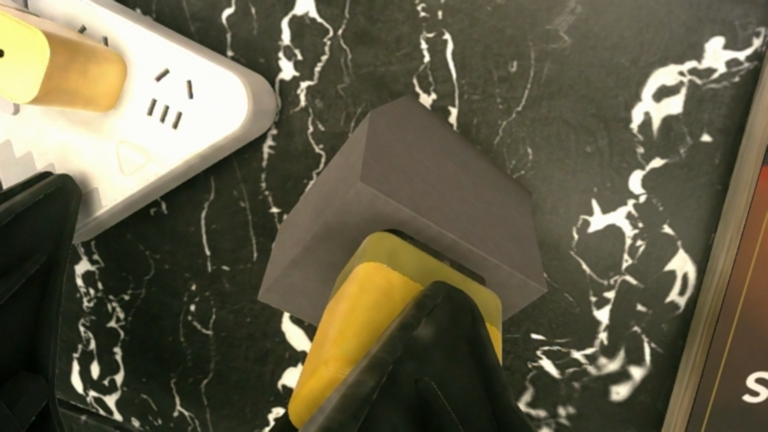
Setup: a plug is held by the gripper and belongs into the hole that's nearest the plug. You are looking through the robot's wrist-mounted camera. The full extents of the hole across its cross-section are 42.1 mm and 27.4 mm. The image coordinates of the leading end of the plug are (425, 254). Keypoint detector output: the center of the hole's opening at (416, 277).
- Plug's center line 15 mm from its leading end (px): (418, 287)
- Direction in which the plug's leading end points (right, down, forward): [0.18, -0.55, 0.81]
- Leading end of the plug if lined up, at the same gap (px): (415, 287)
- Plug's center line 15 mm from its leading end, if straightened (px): (425, 293)
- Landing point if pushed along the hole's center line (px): (425, 243)
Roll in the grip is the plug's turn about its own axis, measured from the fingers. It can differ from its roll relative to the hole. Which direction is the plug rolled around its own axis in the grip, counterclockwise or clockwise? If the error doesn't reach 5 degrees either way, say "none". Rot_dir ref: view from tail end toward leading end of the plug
Counterclockwise
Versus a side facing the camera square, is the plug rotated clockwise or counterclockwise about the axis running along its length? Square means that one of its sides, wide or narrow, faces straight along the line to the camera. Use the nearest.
Clockwise
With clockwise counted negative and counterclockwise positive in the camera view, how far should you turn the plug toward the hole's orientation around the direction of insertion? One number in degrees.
-6°
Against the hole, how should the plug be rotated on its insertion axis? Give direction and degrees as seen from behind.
Clockwise 6°
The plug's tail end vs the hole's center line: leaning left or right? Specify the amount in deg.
Left, 7 degrees
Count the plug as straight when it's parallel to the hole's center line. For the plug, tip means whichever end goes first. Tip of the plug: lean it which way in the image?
Left
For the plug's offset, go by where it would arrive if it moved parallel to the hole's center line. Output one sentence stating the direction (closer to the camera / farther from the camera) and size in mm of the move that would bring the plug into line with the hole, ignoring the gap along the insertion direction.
Move it 15.2 mm farther from the camera.
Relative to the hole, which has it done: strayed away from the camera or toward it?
toward
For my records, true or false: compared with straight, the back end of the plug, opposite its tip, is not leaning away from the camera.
True
